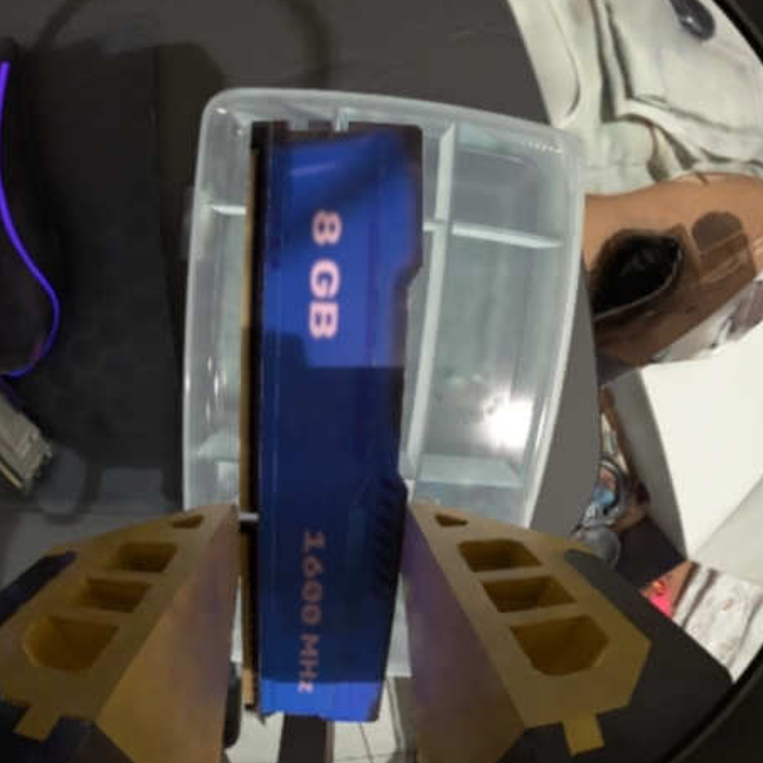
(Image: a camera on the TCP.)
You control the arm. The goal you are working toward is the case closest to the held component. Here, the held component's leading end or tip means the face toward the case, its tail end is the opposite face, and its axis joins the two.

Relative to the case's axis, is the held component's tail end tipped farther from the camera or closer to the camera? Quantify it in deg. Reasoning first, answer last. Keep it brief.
If it were straight, the held component would be seen about 22° from end-on
It's seen about 15° from end-on
Its tail end leans 22 - 15 = 7° closer to the camera, so its leading end points farther from the camera
So: closer, 7 deg

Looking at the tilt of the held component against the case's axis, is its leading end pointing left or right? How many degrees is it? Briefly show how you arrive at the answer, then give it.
Leading end at [335, 459]
10 mm back along its center line: [335, 474]
If it were straight, that would be at [335, 479]
The difference has a component of 0.6 px right
At about 5.55 px/mm, that's 0.6 / 5.55 = 0.1 mm
Its tail end leans asin(0.1 / 10) = 1° that way, so its leading end points left
So: left, 1 deg

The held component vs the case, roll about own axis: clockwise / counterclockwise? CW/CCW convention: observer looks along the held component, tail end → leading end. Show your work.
Across its leading end, its midline runs from [264, 455] to [407, 462]
Matched to the case, that would run from [264, 451] to [406, 465]
So it's rolled about 3° counterclockwise
So: counterclockwise

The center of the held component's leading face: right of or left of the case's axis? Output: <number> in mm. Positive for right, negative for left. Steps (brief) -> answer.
Leading end at [335, 459], case at [373, 436]
Gap along the axis ≈ 13.0 mm
Pushed straight on, it lands at [336, 438]
Its miss has a component of 37.0 px left
Scale that way ≈ 4.45 px/mm
Offset = 37.0 / 4.45 = 8.3 mm
So: -8.3
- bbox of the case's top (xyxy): [189, 85, 590, 678]
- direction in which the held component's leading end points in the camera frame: [0.06, -0.14, 0.99]
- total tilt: 6 deg
